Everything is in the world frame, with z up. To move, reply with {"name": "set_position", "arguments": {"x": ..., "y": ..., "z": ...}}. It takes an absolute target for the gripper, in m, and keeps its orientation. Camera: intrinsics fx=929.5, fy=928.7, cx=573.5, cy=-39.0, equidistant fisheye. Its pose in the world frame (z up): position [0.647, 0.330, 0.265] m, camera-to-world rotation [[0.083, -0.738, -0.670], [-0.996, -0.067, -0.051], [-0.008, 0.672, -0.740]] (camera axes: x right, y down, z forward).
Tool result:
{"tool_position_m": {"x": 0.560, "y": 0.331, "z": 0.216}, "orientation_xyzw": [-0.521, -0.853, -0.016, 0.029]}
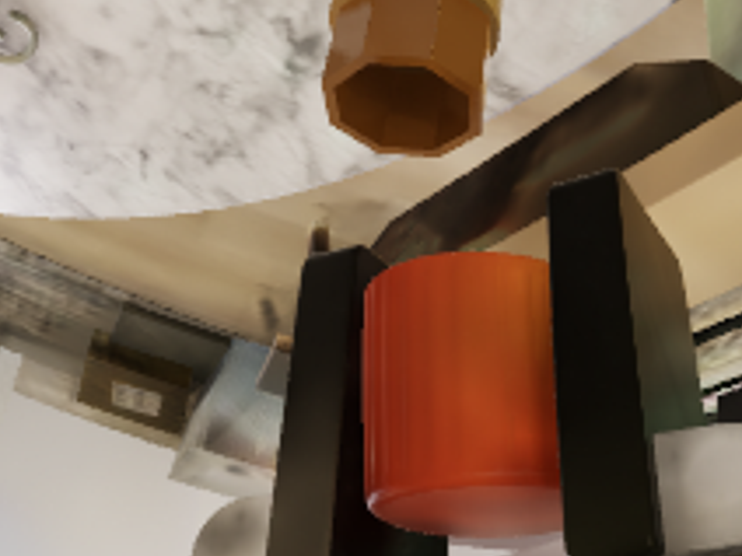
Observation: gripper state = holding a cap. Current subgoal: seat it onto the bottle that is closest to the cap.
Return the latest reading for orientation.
[-0.521, -0.853, -0.016, 0.029]
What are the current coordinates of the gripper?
{"x": 0.560, "y": 0.331, "z": 0.216}
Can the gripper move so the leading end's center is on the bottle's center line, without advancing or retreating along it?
{"name": "set_position", "arguments": {"x": 0.563, "y": 0.341, "z": 0.216}}
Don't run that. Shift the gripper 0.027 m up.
{"name": "set_position", "arguments": {"x": 0.560, "y": 0.331, "z": 0.243}}
